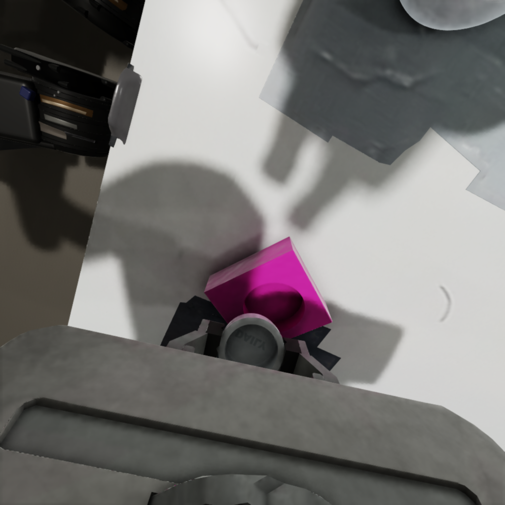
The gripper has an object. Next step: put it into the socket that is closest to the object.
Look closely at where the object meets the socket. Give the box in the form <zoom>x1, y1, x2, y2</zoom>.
<zoom>160, 240, 360, 440</zoom>
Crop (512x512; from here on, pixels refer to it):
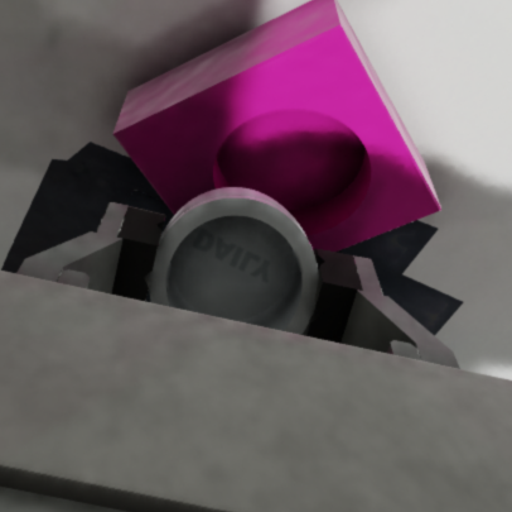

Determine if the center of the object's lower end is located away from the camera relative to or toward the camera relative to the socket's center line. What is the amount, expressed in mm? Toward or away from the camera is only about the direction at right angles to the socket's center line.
away, 15.9 mm

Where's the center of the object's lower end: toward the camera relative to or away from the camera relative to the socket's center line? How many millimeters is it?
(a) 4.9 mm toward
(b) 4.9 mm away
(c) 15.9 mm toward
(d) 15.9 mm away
d

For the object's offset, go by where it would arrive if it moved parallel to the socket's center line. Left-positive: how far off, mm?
16.0 mm

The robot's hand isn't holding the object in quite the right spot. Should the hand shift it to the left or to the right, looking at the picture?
It should shift it to the right.

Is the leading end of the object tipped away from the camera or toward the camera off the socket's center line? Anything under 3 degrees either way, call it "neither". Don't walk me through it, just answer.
away

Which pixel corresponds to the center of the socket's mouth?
x=291, y=176

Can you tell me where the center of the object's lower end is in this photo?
x=232, y=258

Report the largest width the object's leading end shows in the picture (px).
144 px

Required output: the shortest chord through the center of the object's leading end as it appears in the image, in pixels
140 px

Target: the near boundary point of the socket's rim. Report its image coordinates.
x=293, y=108

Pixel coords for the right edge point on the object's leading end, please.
x=302, y=257

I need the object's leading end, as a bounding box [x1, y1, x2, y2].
[161, 186, 302, 329]

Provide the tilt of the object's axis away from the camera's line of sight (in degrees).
18 degrees

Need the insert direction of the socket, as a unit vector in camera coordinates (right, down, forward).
[0.03, -0.43, 0.90]

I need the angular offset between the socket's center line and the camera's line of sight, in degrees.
38 degrees

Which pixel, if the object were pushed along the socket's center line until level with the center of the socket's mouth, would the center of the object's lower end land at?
x=234, y=221

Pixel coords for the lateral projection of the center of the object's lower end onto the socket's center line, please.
x=294, y=210
